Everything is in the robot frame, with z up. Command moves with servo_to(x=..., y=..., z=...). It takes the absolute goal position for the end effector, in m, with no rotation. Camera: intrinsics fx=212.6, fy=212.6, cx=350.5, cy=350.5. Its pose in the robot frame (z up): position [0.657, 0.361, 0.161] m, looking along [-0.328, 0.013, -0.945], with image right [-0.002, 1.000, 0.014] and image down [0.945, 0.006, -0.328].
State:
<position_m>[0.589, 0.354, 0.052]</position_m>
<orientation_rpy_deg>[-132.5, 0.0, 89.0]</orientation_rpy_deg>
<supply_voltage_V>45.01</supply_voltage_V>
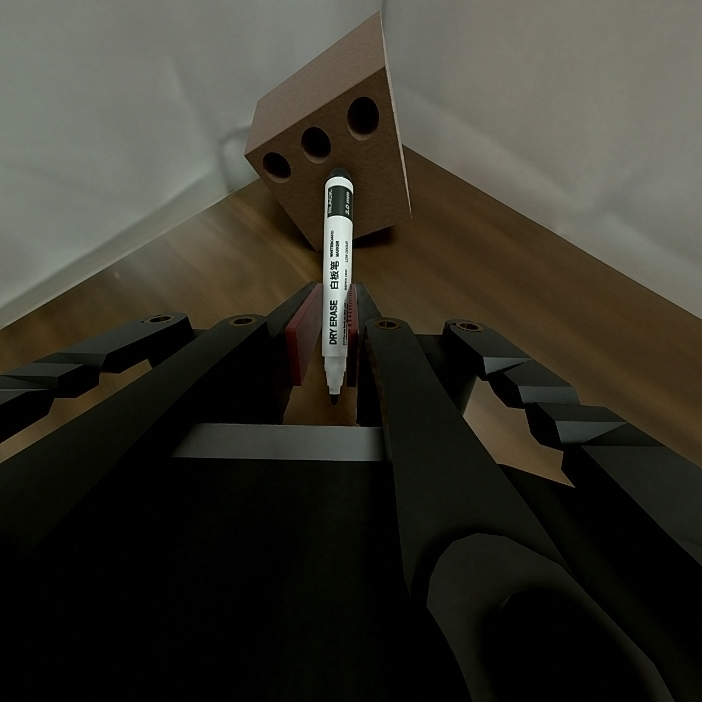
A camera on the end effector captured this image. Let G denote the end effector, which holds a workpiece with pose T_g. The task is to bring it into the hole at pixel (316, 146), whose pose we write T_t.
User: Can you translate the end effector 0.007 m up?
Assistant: servo_to(x=0.589, y=0.354, z=0.059)
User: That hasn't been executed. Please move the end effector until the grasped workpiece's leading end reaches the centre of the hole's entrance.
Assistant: servo_to(x=0.574, y=0.340, z=0.058)
